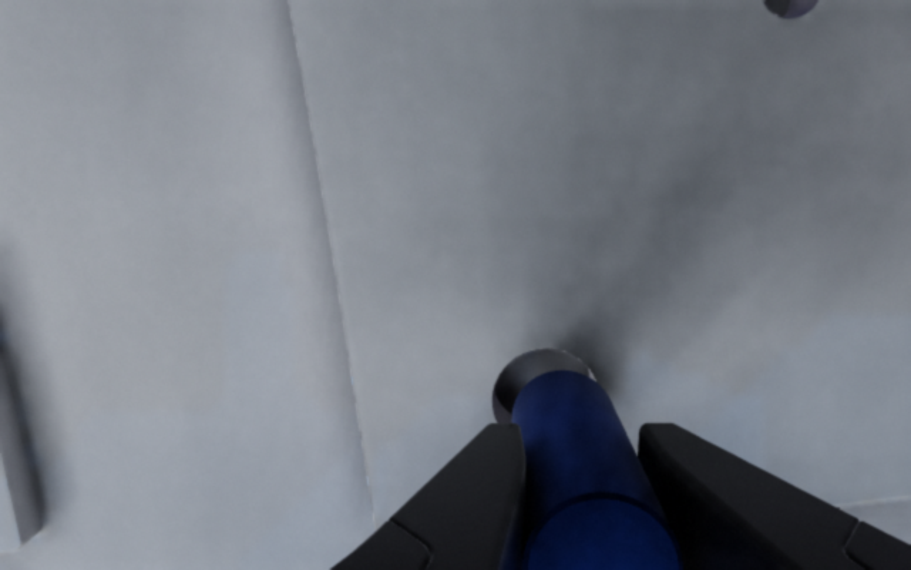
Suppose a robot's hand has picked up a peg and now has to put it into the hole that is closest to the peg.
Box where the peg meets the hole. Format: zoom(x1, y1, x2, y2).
zoom(380, 210, 740, 570)
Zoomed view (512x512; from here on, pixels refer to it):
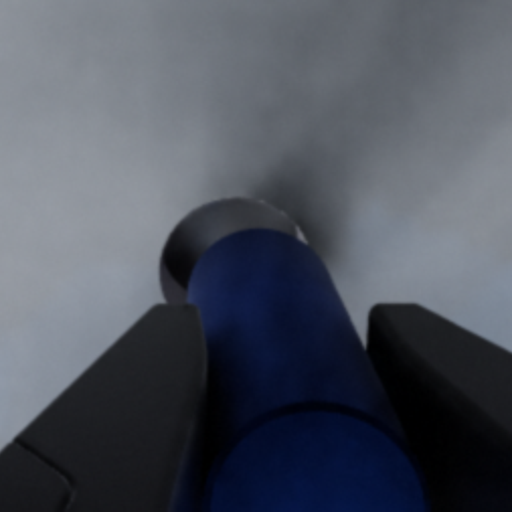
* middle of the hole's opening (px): (235, 271)
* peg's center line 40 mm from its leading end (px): (303, 453)
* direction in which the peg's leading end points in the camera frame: [0.04, -0.15, 0.99]
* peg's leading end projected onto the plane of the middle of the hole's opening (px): (255, 280)
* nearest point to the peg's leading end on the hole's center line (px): (238, 286)
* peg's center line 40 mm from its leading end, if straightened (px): (305, 463)

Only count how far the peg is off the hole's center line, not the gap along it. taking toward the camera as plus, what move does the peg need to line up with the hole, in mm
+2 mm

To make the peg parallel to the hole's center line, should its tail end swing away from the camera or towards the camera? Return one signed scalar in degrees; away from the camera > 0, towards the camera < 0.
+1.2

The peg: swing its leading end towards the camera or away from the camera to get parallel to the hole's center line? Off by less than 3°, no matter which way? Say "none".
none

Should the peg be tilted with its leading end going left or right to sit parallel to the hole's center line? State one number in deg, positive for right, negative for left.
0.0

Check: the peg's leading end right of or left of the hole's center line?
right
